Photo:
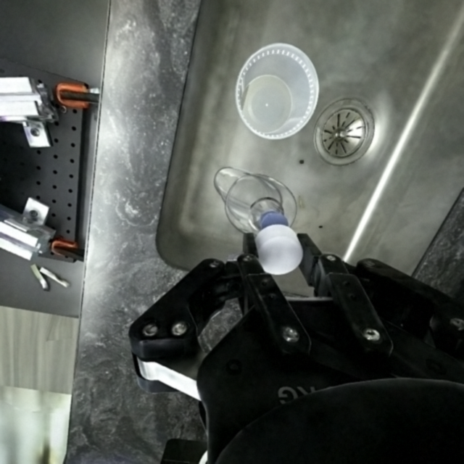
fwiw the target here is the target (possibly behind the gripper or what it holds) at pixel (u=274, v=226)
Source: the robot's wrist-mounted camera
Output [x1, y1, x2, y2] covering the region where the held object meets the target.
[230, 180, 330, 280]
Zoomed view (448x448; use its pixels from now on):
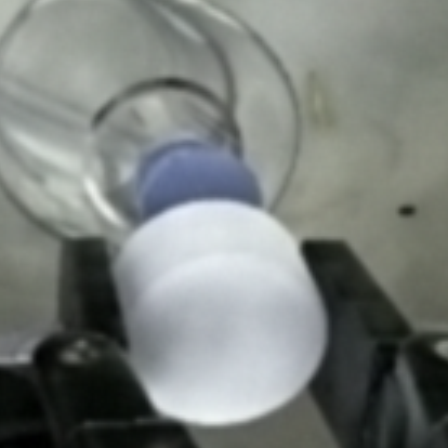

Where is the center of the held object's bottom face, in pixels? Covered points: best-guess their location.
[205, 285]

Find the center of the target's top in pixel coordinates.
[202, 209]

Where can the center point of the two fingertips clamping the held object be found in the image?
[204, 288]

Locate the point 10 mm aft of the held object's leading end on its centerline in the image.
[216, 318]

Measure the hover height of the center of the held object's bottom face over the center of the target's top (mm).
4.9

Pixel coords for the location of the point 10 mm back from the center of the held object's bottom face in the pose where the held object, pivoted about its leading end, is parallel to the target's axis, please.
[220, 308]

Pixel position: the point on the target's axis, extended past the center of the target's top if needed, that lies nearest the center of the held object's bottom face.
[209, 218]

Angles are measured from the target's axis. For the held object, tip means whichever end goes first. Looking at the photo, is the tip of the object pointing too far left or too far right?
It's pointing too far right.

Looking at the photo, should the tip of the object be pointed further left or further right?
It should be pointed further left.

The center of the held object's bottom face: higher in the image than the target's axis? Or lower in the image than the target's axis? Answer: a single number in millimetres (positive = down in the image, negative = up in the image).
+11.6

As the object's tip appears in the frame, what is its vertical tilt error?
Tip tilted up

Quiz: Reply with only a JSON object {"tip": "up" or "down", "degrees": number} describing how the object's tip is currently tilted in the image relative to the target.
{"tip": "up", "degrees": 10}
